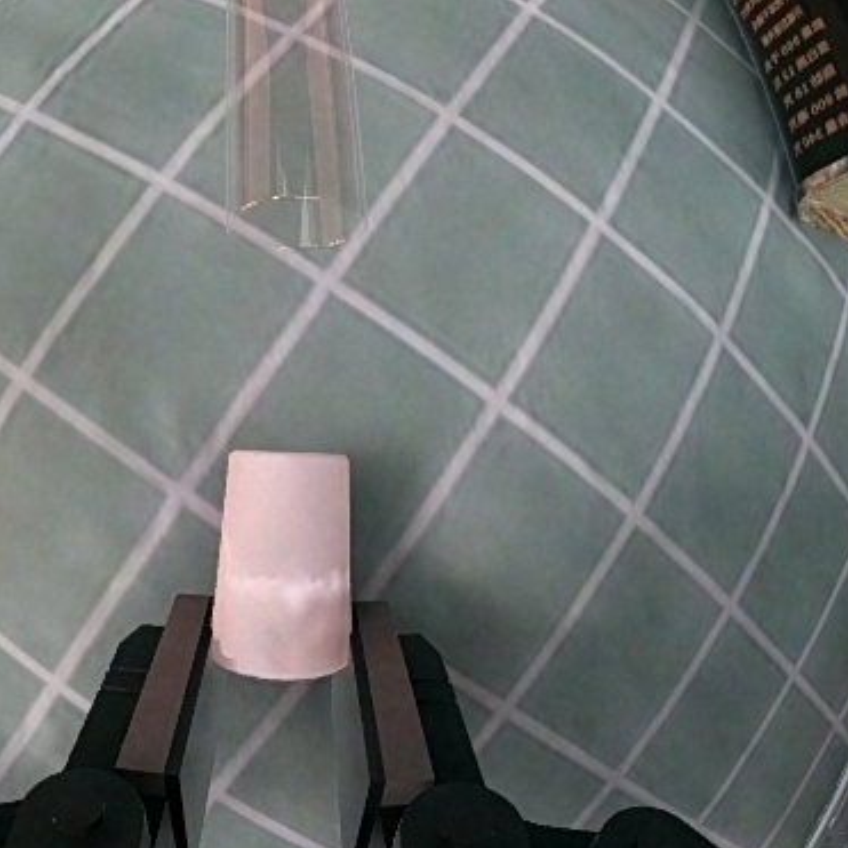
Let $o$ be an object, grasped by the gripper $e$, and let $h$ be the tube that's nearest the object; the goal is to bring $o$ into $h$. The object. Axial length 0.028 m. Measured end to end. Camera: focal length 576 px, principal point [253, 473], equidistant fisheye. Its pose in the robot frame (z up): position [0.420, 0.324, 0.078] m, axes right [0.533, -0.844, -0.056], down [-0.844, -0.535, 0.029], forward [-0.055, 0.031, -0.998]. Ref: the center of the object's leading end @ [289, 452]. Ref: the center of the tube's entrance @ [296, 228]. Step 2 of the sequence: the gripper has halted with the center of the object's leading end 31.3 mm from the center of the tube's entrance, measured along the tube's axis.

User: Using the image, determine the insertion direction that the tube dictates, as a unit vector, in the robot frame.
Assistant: [0.84, 0.55, 0.00]
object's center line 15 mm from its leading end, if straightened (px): [290, 564]
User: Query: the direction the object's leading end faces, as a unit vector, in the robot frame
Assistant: [0.86, 0.50, -0.01]
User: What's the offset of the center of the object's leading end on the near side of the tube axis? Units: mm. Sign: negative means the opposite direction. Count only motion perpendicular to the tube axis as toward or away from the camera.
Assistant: -0.3
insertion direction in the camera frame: [-0.02, -1.00, -0.03]
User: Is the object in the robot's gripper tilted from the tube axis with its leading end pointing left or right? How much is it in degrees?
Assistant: 3 deg right
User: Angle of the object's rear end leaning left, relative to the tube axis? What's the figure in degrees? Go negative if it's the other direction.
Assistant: 3
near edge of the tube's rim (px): [296, 201]
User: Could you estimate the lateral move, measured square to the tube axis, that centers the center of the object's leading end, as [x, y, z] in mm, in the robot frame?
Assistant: [1.0, -1.5, 0.3]
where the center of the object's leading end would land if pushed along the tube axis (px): [283, 229]
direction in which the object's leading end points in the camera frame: [0.04, -1.00, -0.02]
